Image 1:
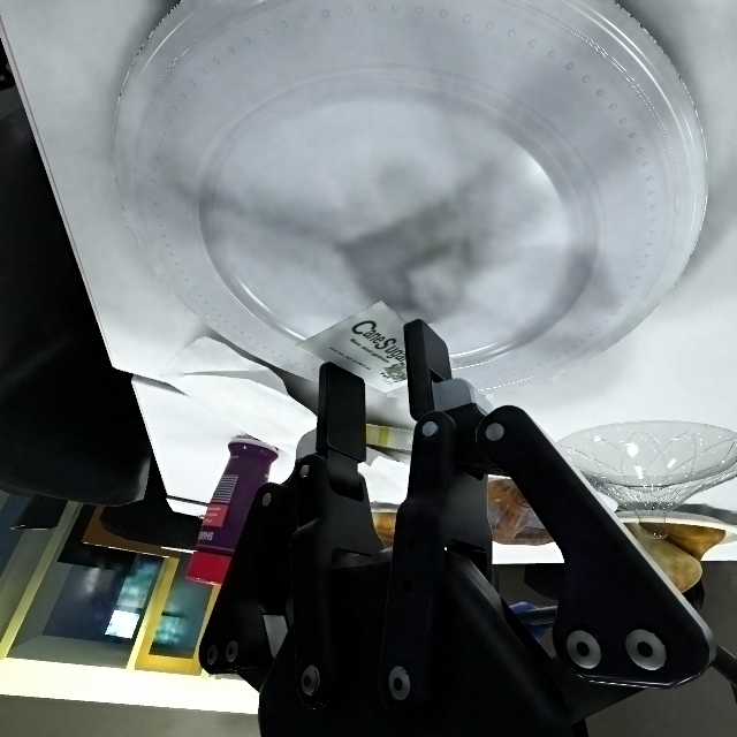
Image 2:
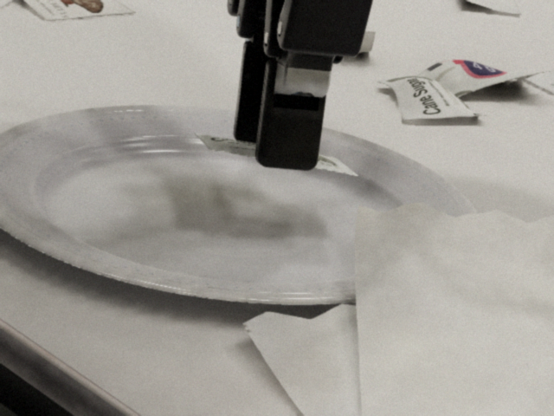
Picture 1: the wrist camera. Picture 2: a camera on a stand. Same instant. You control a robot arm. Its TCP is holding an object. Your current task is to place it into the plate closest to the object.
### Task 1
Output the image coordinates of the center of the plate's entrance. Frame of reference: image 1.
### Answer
(387, 289)

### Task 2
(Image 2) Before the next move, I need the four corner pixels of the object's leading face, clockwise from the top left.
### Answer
(190, 133), (335, 159), (361, 177), (209, 150)

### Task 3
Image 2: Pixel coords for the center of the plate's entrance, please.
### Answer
(227, 191)

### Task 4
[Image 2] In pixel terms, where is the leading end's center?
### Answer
(274, 155)

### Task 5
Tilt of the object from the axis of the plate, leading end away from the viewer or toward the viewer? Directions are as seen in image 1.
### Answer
Away

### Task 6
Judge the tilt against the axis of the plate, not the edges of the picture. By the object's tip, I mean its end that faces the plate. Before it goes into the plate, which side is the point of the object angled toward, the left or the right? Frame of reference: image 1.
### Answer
It's angled toward the left.

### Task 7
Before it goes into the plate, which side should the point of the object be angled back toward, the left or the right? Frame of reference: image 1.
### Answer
It should be angled back toward the right.

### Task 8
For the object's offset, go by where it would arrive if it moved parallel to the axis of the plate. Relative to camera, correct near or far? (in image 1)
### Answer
Near

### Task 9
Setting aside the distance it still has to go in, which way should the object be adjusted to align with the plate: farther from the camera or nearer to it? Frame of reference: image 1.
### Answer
Nearer

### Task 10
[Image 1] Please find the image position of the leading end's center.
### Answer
(381, 354)

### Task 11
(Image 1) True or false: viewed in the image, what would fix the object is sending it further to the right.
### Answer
False

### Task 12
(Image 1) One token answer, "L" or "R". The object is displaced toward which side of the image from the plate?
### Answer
R

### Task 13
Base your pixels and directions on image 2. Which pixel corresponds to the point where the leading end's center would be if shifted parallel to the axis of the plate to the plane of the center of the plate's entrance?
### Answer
(268, 202)

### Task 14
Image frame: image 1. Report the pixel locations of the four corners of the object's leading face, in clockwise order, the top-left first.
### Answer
(294, 344), (378, 297), (458, 362), (384, 393)

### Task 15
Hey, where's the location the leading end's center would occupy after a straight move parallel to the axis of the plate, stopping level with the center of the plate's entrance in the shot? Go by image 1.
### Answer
(387, 315)

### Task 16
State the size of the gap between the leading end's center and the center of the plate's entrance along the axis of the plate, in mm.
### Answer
18.7

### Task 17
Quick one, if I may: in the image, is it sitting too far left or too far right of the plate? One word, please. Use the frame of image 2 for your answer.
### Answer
right

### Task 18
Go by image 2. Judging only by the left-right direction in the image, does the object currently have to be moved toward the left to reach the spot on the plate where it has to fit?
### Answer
Yes
